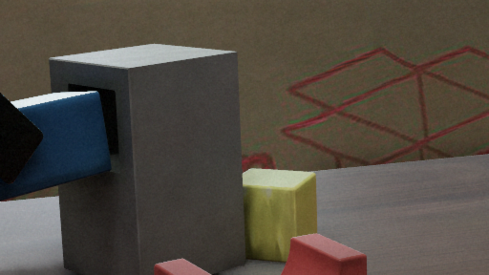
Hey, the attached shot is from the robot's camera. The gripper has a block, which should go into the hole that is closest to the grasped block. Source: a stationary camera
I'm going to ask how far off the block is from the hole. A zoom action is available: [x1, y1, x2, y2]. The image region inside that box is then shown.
[20, 60, 190, 230]
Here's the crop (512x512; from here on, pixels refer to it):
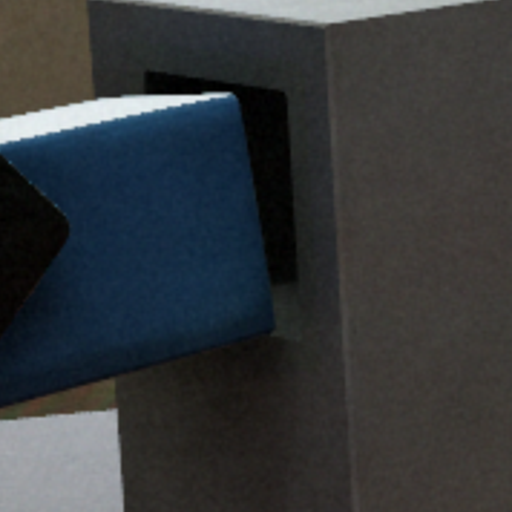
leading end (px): (193, 212)
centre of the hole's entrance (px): (221, 203)
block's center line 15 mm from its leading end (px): (89, 237)
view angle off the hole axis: 56°
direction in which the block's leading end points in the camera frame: [0.72, -0.20, 0.66]
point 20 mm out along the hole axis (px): (80, 229)
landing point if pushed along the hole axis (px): (220, 207)
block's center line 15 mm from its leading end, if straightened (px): (87, 232)
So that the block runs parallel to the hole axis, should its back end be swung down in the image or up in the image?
up
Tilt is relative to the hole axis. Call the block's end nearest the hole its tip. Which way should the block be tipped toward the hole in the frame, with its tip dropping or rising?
dropping
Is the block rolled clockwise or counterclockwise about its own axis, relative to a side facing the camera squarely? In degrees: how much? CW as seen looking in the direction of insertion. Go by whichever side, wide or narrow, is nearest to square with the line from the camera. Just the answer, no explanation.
clockwise, 8°
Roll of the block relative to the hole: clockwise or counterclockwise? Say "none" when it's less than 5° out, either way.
counterclockwise
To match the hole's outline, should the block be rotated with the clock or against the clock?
with
